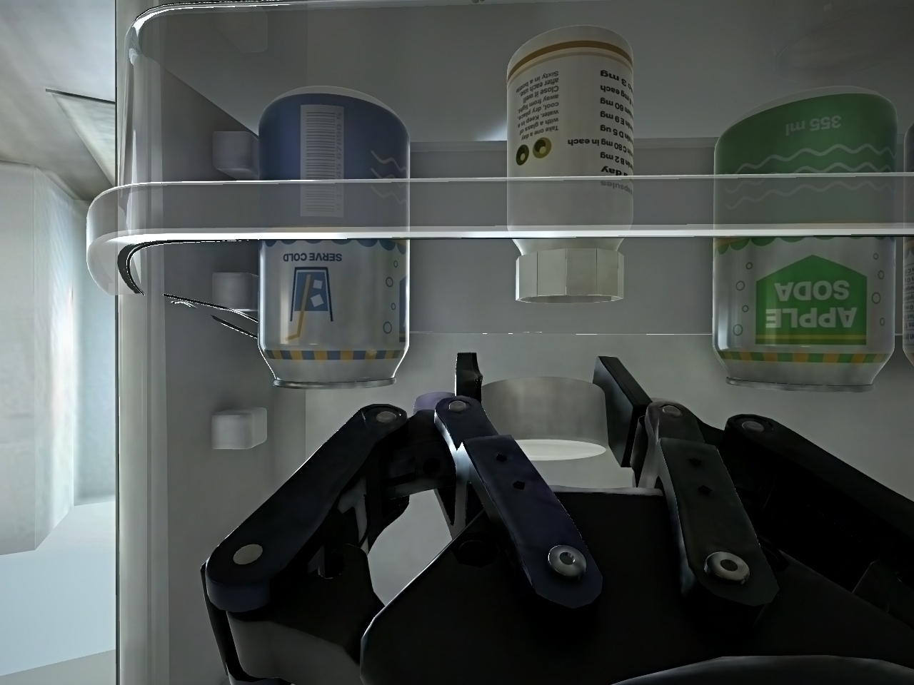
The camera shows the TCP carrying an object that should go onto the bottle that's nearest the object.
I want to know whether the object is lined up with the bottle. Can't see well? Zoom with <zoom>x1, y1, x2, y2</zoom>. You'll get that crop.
<zoom>430, 230, 710, 510</zoom>
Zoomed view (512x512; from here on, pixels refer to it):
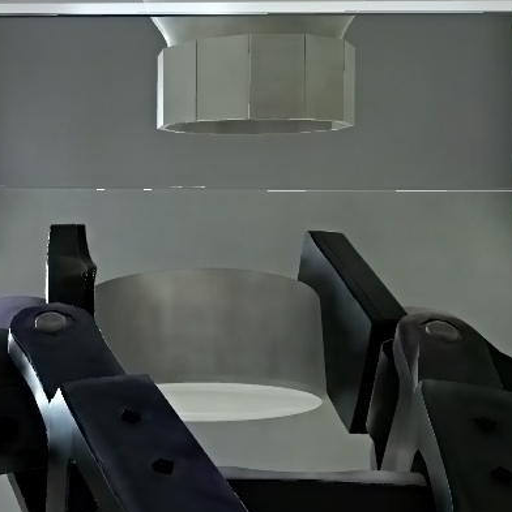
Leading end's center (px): x=195, y=303
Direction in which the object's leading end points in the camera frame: [0.03, -0.93, 0.37]
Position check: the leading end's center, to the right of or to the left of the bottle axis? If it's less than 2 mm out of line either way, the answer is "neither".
Left
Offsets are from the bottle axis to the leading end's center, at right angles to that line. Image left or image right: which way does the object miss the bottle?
Image left
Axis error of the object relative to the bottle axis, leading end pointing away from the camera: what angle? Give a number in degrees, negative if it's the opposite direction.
22.6
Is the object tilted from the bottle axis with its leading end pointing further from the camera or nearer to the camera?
Further
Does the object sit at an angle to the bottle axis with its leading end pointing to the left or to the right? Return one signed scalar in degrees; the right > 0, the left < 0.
-3.4
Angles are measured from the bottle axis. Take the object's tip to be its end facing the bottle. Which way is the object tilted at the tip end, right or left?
Left
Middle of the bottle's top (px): x=253, y=128
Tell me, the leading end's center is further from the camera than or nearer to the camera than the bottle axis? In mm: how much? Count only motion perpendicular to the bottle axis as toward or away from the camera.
Unclear from this view: somewhere between 26.0 mm nearer and 12.0 mm nearer. A closer look or another angle would help.
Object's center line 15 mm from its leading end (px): x=198, y=384
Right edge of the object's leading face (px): x=319, y=300
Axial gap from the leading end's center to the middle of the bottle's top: 33.8 mm
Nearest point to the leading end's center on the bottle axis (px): x=251, y=296
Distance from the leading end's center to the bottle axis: 17.9 mm
